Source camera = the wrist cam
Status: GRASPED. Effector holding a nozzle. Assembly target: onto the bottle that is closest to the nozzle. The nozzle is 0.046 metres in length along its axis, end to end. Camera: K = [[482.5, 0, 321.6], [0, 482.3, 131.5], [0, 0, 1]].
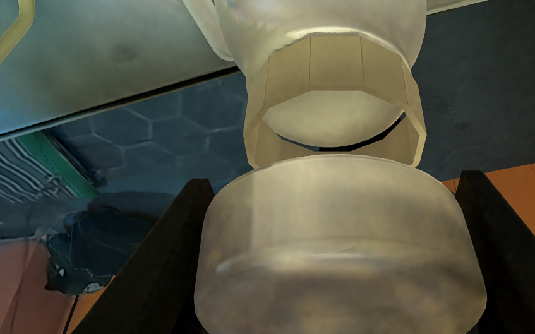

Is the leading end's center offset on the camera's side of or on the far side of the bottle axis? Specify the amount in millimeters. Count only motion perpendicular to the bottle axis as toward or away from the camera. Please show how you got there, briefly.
Leading end at (332, 226), bottle at (334, 149)
Gap along the axis ≈ 22.2 mm
Pushed straight on, it lands at (331, 130)
Its miss has a component of 19.4 px towards the camera
Scale that way ≈ 3.05 px/mm
Offset = 19.4 / 3.05 = 6.4 mm
=> camera's side, 6.4 mm
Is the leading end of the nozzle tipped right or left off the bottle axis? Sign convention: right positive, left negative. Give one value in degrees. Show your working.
Leading end at (332, 226)
10 mm back along its center line: (332, 280)
If it were straight, that would be at (333, 281)
The difference has a component of 0.9 px left
At about 6.21 px/mm, that's 0.9 / 6.21 = 0.1 mm
Its rear end leans asin(0.1 / 10) = 1° that way, so its leading end points right
=> 1
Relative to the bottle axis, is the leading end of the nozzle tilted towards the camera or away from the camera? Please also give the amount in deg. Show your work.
If it were straight, the nozzle would be seen about 60° from end-on
It's seen about 60° from end-on
Its rear end leans 60 - 60 = 0°
=> 0°
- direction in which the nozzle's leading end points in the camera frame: [0.02, -0.75, 0.66]
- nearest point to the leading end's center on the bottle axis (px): (336, 243)
